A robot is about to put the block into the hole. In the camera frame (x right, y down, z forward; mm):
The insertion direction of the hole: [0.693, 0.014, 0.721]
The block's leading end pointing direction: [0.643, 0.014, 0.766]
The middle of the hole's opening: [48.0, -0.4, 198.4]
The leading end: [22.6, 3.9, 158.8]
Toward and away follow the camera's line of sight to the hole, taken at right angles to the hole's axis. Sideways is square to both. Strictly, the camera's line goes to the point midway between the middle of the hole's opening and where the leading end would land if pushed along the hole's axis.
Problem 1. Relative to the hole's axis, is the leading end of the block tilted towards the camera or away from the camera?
away

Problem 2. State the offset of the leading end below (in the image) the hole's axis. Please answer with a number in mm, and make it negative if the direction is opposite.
5.0

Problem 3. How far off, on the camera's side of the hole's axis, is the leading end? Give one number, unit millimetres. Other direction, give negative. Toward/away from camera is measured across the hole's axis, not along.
9.2
